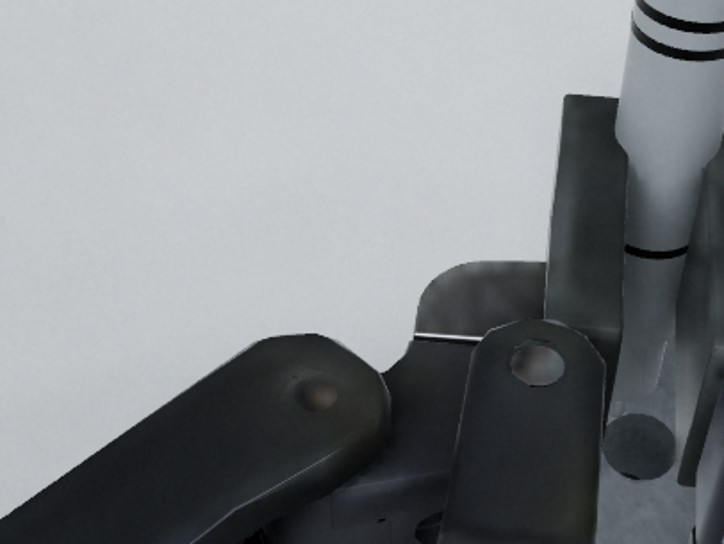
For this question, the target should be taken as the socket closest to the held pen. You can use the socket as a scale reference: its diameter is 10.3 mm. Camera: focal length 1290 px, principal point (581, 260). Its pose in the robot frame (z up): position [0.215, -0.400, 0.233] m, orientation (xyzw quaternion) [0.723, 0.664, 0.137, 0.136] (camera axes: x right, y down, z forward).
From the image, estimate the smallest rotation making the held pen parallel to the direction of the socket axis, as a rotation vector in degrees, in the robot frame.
[1, 11, -2]
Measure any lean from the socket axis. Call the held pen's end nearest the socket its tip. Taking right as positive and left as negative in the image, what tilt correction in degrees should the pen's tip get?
-4°
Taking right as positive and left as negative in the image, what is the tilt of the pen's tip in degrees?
4°
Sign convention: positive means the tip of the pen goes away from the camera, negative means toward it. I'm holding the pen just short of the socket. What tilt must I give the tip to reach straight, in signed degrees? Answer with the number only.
10
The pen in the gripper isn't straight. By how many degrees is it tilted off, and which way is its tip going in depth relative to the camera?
10°, tip toward the camera
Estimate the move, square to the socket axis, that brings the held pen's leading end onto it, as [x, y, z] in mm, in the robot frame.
[1.4, 4.2, 0.7]
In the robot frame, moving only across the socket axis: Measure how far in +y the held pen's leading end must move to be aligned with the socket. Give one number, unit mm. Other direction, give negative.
4.2
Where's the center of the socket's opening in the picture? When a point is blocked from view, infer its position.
(639, 446)
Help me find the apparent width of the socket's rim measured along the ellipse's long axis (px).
77 px
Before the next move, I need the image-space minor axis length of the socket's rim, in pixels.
66 px
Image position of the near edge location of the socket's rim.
(629, 478)
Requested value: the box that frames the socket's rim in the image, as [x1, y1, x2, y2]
[602, 413, 677, 480]
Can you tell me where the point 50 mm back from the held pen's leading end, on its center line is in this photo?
(669, 100)
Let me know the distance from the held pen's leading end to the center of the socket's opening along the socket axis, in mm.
6.2 mm
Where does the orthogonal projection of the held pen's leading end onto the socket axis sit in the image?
(647, 423)
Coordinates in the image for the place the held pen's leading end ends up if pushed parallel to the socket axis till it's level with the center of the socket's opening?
(607, 437)
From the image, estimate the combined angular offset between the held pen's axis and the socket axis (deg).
11°
